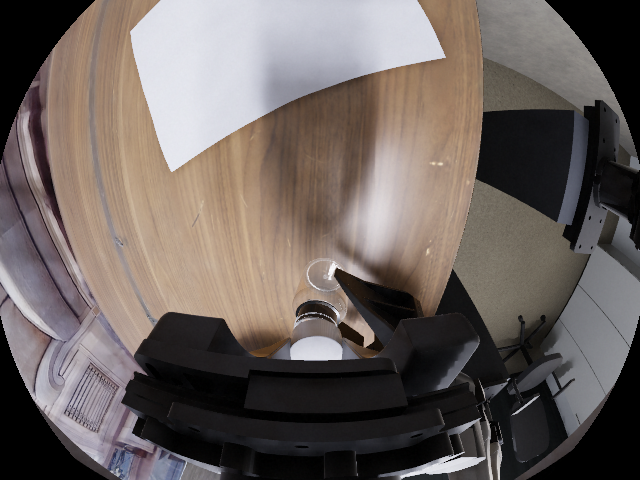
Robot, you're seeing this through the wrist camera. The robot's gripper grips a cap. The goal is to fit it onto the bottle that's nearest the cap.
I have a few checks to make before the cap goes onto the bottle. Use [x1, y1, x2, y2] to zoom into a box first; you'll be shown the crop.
[280, 290, 380, 390]
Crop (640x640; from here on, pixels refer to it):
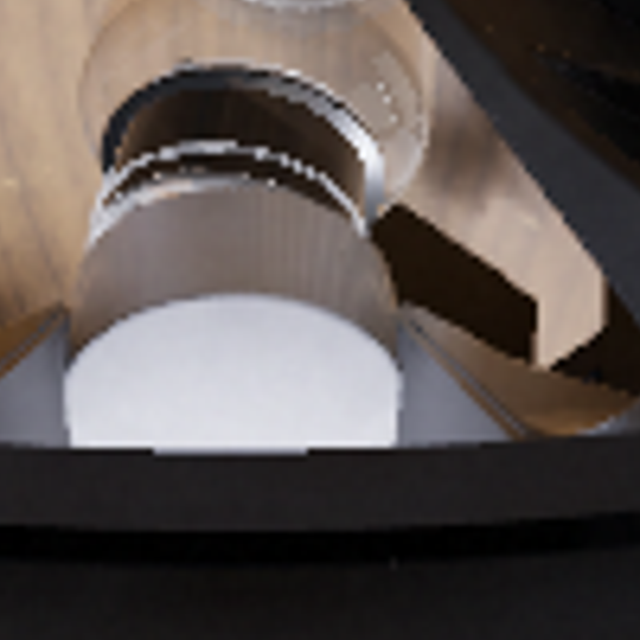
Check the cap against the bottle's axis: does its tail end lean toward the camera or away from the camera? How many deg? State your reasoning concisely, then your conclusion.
If it were straight, the cap would be seen about 52° from end-on
It's seen about 43° from end-on
Its tail end leans 52 - 43 = 9° toward the camera, so its leading end points away from the camera
=> toward, 9 deg
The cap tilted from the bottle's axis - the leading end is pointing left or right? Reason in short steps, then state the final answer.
Leading end at (239, 307)
10 mm back along its center line: (240, 367)
If it were straight, that would be at (227, 374)
The difference has a component of 11.1 px right
At about 9.06 px/mm, that's 11.1 / 9.06 = 1.2 mm
Its tail end leans asin(1.2 / 10) = 7° that way, so its leading end points left
=> left
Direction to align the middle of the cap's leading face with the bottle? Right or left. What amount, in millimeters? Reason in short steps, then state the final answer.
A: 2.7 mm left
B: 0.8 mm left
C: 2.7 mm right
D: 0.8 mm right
Leading end at (239, 307), bottle at (221, 276)
Gap along the axis ≈ 4.4 mm
Pushed straight on, it lands at (244, 279)
Its miss has a component of 22.6 px right
Scale that way ≈ 8.5 px/mm
Offset = 22.6 / 8.5 = 2.7 mm
=> A
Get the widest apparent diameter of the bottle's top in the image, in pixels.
278 px
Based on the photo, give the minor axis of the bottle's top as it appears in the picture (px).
173 px
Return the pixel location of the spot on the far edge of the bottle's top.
(207, 356)
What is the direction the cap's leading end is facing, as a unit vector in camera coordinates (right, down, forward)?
[-0.02, -0.32, 0.95]
